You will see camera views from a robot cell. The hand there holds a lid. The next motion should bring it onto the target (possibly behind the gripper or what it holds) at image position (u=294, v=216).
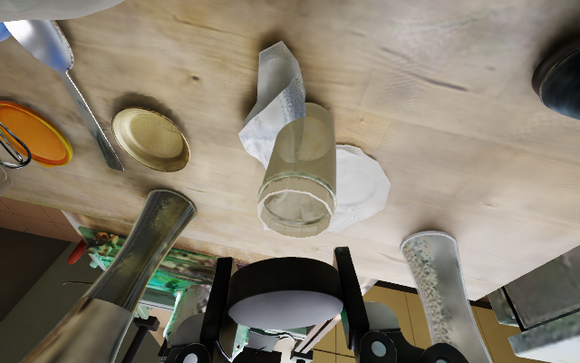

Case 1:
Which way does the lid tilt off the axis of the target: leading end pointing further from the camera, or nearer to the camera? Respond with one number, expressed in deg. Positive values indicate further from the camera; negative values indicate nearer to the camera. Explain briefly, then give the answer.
If it were straight, the lid would be seen about 66° from end-on
It's seen about 67° from end-on
Its back end leans 67 - 66 = 1° further from the camera, so its leading end points nearer to the camera
Answer: -1
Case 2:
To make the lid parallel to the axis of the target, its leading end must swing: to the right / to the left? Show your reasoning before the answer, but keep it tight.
Leading end at [285, 282]
10 mm back along its center line: [285, 305]
If it were straight, that would be at [281, 304]
The difference has a component of 4.3 px to the right
At about 2.29 px/mm, that's 4.3 / 2.29 = 1.9 mm
Its back end leans asin(1.9 / 10) = 11° that way, so its leading end points to the left
Answer: Right
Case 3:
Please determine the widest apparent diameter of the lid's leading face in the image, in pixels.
110 px
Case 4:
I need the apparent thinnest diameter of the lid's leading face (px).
47 px
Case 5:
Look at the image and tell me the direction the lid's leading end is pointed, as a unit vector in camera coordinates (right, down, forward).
[-0.05, -0.71, 0.71]
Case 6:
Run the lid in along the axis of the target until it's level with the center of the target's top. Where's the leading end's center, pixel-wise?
[295, 216]
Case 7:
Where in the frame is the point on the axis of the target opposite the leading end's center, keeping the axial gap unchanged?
[284, 282]
